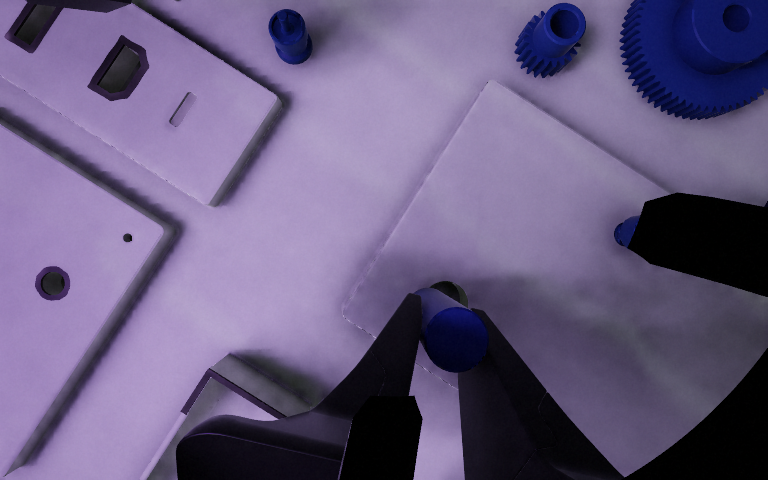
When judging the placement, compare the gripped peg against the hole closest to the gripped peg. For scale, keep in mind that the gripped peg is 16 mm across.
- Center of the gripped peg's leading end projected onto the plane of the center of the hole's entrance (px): (427, 308)
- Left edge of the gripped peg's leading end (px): (405, 309)
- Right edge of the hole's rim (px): (468, 304)
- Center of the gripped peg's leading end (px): (427, 309)
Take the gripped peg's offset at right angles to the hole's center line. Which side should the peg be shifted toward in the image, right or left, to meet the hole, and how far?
Right, 6.8 mm
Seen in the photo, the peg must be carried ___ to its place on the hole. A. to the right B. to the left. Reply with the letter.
A
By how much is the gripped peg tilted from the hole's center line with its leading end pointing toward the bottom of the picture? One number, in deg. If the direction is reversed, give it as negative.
0
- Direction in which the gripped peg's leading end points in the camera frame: [-0.04, 0.02, 1.00]
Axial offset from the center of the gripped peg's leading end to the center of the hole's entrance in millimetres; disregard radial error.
Hard to tell from nearly end-on: about 0 to 11 mm. A look from the side would help.
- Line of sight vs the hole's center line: 13°
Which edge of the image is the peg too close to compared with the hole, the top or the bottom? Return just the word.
bottom
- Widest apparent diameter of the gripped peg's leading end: 44 px
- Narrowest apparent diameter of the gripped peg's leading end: 43 px
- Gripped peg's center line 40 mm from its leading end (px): (449, 332)
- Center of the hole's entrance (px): (445, 304)
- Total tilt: 1°
